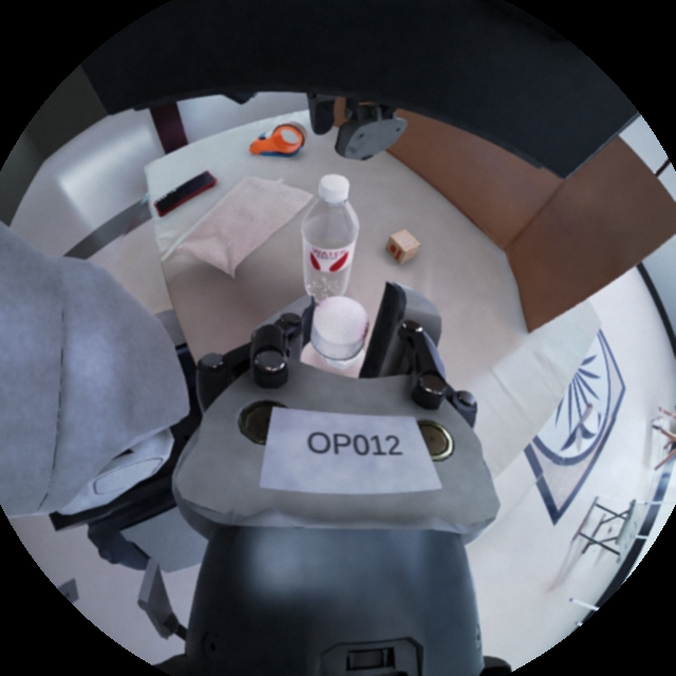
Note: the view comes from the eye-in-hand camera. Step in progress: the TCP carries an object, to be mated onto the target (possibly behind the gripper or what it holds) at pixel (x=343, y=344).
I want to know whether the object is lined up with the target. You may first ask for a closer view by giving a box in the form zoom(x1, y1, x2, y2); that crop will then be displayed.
zoom(260, 300, 380, 420)
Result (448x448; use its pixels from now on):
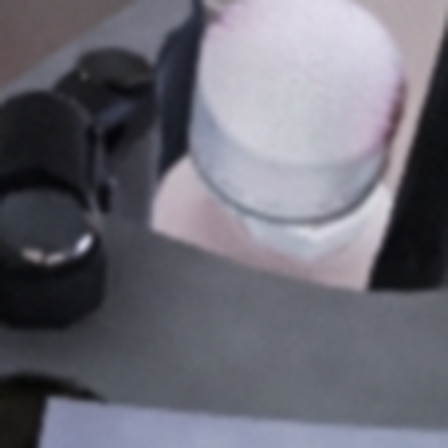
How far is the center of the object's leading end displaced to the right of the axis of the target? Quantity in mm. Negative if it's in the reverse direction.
-6
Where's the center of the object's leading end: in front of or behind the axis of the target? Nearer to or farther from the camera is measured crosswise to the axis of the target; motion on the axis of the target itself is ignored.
In front
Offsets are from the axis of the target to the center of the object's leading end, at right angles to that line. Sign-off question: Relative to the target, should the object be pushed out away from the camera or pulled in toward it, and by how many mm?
Out away from the camera, 3 mm
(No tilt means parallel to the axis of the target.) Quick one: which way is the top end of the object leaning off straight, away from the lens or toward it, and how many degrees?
Away from the lens, 8.1°
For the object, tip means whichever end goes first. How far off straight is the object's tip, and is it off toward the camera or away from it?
8.1°, toward the camera
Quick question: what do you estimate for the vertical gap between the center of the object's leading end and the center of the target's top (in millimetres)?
19 mm
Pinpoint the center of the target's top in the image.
(312, 165)
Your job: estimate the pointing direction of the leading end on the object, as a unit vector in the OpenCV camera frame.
[-0.13, 0.46, 0.88]
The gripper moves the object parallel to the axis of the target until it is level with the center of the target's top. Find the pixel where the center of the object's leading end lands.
(278, 169)
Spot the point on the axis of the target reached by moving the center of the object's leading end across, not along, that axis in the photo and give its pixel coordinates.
(326, 129)
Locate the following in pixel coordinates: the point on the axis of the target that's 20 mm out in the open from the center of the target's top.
(327, 126)
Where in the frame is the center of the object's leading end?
(288, 133)
